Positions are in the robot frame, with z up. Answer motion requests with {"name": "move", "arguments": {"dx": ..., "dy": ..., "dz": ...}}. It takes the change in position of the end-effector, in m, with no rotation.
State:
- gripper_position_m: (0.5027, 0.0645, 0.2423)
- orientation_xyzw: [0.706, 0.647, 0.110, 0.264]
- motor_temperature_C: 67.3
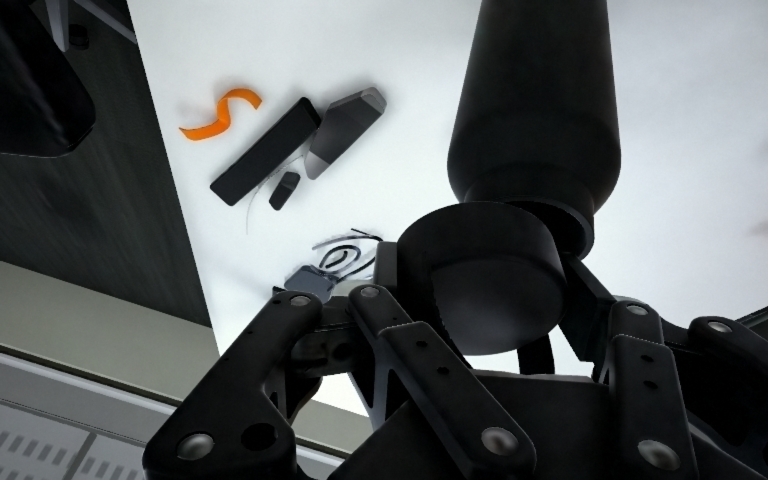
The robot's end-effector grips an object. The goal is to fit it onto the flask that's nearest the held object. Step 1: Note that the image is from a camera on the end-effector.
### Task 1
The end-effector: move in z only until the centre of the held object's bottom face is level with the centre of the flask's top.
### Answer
{"name": "move", "arguments": {"dx": 0.0000, "dy": 0.0000, "dz": -0.0190}}
